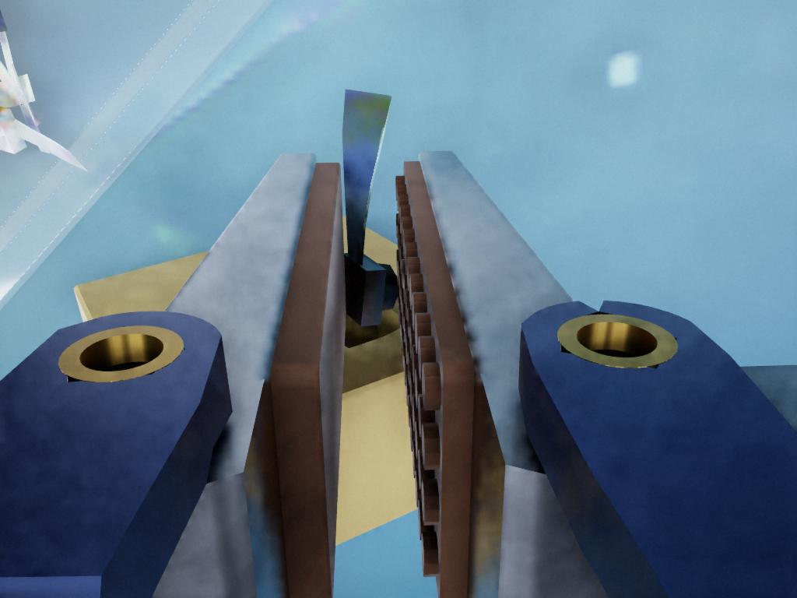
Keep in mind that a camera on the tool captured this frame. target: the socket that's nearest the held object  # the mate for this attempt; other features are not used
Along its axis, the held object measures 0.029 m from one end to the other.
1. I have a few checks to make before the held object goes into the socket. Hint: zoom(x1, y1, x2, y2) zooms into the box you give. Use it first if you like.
zoom(140, 0, 600, 460)
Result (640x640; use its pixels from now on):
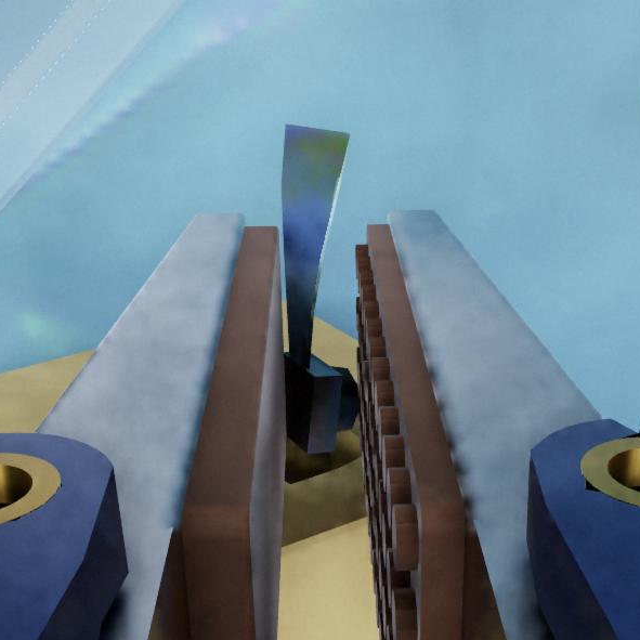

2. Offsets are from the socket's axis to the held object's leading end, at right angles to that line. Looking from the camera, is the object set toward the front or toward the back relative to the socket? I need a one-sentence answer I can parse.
It is set toward the front.

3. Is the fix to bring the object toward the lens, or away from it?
Away from the lens, 7.5 mm.

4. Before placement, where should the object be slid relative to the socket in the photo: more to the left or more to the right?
It should be slid more to the left.

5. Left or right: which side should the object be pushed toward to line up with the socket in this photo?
left

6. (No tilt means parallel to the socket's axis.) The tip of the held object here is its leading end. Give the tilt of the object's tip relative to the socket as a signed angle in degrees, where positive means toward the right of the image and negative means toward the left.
-11°

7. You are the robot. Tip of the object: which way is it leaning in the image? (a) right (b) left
b

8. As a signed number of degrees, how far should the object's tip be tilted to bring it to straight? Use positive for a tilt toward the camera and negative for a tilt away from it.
-3°

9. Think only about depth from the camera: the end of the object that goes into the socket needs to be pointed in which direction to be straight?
Away from the camera

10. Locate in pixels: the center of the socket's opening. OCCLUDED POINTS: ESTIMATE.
(300, 447)

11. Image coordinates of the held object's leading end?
(315, 438)

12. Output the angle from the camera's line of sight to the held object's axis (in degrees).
68

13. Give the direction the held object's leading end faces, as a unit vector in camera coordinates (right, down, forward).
[-0.09, 0.93, 0.36]

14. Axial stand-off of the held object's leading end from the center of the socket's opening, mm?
4.5 mm

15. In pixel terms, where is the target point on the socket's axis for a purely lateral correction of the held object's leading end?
(295, 407)
